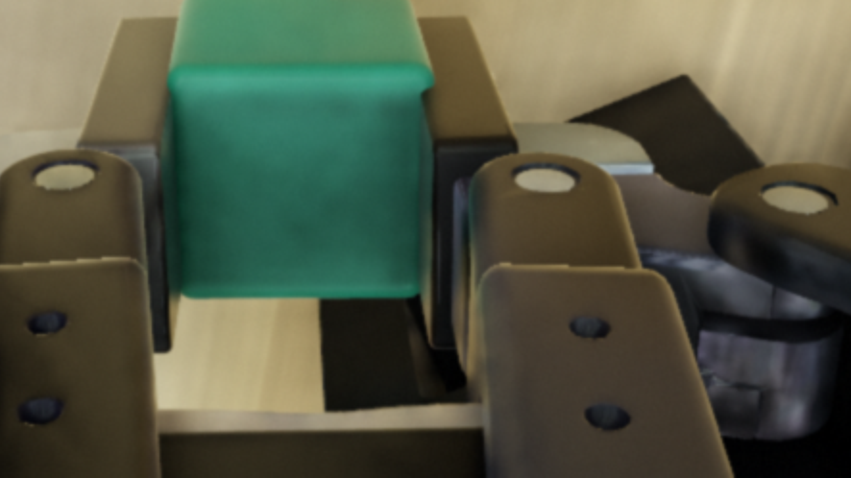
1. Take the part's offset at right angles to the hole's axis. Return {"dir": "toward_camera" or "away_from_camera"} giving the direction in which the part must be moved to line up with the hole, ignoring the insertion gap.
{"dir": "away_from_camera"}
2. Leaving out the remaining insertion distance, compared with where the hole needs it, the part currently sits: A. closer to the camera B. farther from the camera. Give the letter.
A
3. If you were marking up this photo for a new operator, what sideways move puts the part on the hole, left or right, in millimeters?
Right, 20.6 mm
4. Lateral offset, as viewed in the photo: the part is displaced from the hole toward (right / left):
Left
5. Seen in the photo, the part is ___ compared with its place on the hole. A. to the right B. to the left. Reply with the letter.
B
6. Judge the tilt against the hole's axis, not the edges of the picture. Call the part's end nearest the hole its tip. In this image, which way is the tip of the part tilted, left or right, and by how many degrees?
Left, 23 degrees
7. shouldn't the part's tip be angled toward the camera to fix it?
yes
